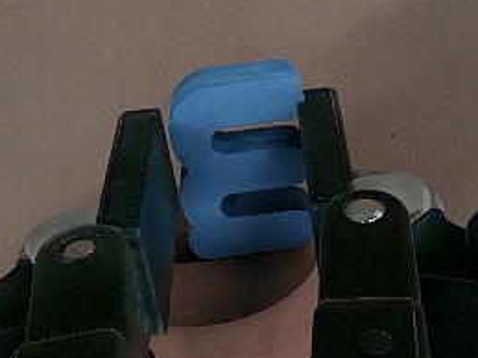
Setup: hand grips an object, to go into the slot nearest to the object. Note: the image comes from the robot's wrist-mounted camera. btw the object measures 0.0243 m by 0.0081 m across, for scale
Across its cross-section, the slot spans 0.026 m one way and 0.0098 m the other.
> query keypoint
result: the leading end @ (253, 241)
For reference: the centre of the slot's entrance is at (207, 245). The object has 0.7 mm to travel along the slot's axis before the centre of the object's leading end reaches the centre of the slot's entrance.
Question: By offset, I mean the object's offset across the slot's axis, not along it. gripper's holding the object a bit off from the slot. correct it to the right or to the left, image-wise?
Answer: to the left

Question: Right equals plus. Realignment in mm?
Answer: -9.0 mm

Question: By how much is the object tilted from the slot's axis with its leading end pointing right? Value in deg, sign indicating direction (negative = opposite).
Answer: 0

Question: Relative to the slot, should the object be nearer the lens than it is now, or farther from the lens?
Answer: Farther

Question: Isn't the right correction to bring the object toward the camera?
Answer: No

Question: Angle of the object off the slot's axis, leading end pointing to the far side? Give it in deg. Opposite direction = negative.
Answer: 0

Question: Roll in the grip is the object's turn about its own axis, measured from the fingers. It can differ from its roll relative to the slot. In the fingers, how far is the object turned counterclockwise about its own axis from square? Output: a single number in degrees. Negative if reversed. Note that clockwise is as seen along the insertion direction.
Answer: 1

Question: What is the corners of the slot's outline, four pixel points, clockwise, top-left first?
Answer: (143, 236), (271, 223), (274, 254), (138, 268)

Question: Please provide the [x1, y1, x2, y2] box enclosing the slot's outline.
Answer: [138, 223, 274, 268]

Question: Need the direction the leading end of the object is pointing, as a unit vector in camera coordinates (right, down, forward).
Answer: [0.09, 0.86, 0.51]

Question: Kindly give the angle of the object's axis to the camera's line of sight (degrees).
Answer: 53°

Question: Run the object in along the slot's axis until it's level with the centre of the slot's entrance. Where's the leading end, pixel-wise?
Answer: (253, 244)

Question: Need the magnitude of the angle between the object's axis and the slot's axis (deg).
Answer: 0°
